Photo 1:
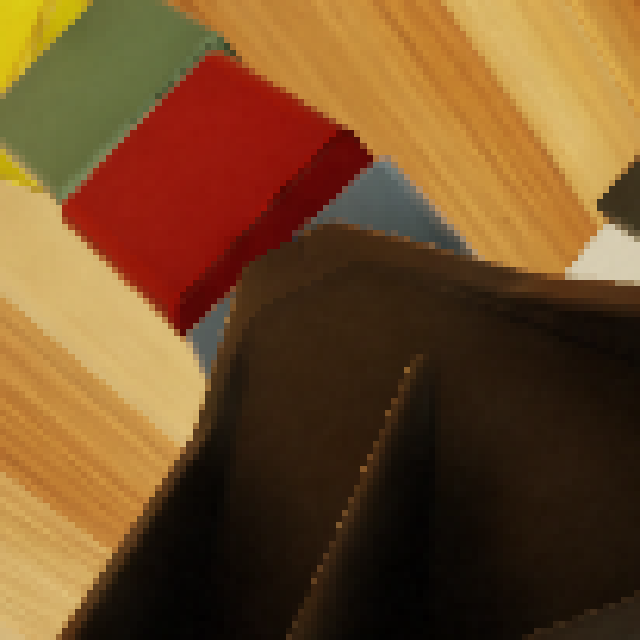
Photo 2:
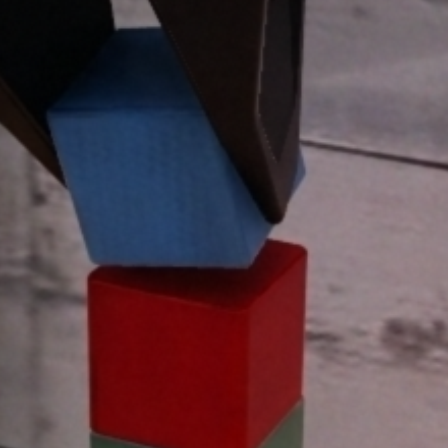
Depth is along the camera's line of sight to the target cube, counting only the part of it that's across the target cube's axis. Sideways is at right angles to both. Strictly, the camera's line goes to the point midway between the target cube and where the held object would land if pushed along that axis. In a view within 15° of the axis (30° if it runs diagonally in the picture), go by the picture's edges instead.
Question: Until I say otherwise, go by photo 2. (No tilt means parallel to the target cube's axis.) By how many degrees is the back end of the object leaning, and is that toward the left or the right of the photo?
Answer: 13°, toward the left.
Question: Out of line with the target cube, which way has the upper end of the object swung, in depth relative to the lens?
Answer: Toward the lens
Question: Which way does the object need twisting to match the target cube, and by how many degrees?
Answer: Clockwise, 3°
